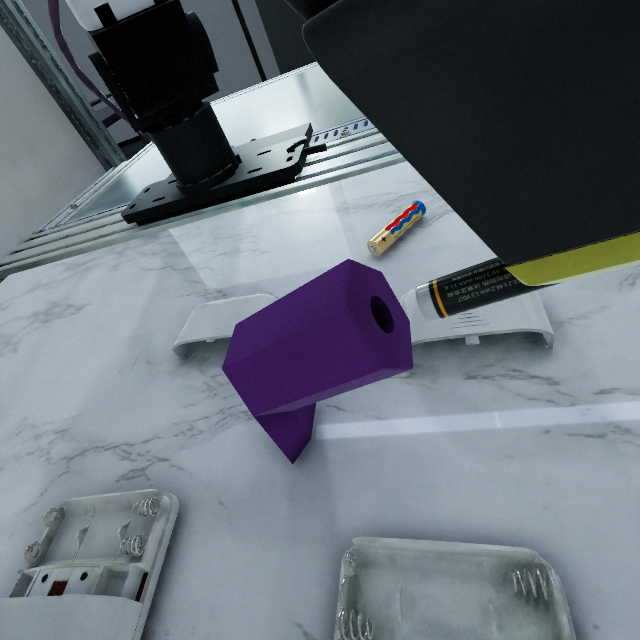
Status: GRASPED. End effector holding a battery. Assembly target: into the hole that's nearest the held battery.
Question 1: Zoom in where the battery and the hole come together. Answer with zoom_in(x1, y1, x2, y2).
zoom_in(320, 170, 550, 400)
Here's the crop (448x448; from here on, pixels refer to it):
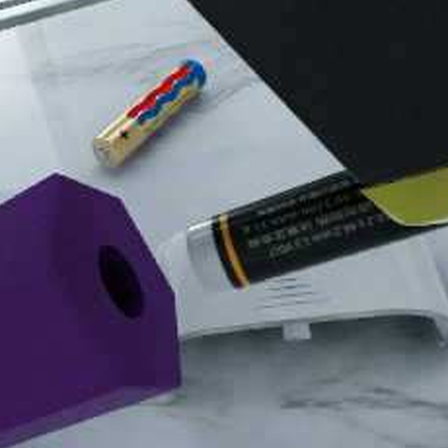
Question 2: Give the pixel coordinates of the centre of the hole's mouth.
(121, 281)
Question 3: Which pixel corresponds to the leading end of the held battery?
(197, 262)
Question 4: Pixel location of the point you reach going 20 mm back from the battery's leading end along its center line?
(356, 210)
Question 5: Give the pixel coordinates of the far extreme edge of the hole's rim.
(136, 275)
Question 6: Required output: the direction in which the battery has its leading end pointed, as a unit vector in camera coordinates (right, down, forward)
[-0.83, 0.29, 0.47]
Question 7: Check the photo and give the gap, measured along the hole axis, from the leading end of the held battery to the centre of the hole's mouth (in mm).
10.8 mm
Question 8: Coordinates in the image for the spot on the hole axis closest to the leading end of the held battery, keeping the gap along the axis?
(190, 250)
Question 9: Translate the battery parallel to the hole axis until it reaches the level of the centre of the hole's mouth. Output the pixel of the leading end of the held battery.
(128, 292)
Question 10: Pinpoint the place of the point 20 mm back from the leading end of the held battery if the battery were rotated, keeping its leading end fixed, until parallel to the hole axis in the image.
(348, 195)
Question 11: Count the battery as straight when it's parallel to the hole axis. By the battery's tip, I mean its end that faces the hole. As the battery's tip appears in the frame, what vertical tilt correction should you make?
Tip tilted down
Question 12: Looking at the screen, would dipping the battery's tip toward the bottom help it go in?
Yes
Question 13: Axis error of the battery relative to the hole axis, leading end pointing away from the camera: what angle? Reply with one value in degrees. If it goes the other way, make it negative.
-5
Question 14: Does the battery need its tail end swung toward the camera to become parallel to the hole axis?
yes
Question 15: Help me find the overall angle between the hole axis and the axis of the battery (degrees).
8°
